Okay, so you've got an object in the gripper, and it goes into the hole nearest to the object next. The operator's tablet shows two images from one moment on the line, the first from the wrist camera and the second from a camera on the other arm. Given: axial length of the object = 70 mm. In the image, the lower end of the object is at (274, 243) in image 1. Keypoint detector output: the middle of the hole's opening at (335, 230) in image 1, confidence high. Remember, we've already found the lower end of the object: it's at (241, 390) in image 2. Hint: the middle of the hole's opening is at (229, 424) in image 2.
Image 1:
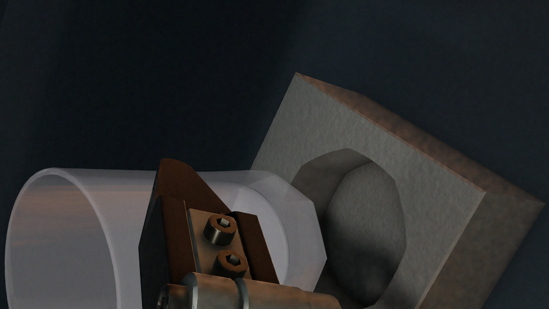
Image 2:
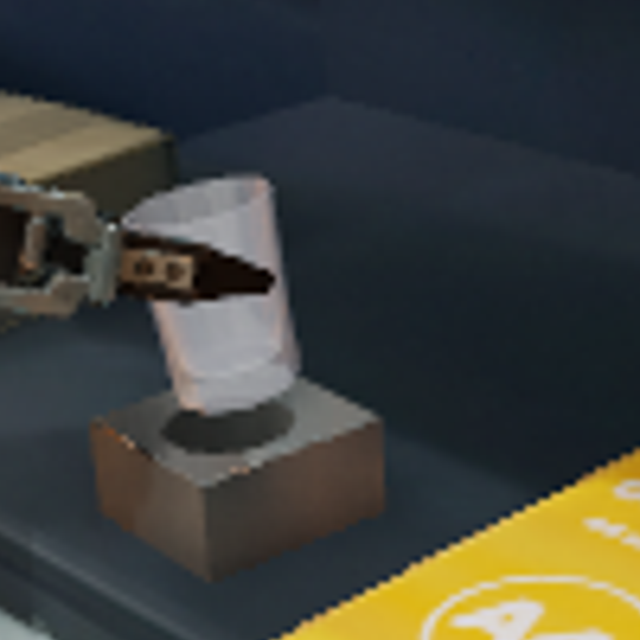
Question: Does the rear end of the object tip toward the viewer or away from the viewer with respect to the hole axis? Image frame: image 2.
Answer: Away

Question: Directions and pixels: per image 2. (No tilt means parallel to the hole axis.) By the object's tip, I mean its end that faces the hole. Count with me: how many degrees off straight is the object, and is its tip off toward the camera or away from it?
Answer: 3 degrees, toward the camera.

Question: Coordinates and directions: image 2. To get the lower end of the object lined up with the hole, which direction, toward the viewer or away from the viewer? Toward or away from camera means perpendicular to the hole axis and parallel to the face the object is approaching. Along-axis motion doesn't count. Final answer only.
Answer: Toward

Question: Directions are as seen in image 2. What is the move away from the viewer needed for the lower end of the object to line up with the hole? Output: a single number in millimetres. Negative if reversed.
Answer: -20.4

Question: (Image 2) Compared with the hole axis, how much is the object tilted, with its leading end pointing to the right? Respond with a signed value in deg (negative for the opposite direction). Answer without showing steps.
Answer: 9

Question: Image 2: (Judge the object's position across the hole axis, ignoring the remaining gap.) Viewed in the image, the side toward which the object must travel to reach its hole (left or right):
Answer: Left

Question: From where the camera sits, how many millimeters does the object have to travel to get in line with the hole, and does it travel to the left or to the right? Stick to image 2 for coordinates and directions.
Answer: 5.1 mm, to the left
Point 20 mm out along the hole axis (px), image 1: (286, 226)
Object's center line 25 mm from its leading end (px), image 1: (211, 255)
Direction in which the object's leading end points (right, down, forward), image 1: [0.68, -0.03, 0.73]
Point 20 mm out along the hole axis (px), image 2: (224, 370)
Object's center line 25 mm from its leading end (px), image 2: (225, 324)
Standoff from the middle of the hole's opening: 3.1 mm
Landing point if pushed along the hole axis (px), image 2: (241, 398)
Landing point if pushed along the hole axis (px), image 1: (281, 243)

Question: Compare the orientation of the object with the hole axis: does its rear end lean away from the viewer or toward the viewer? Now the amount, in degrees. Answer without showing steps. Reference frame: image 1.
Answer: 1° toward
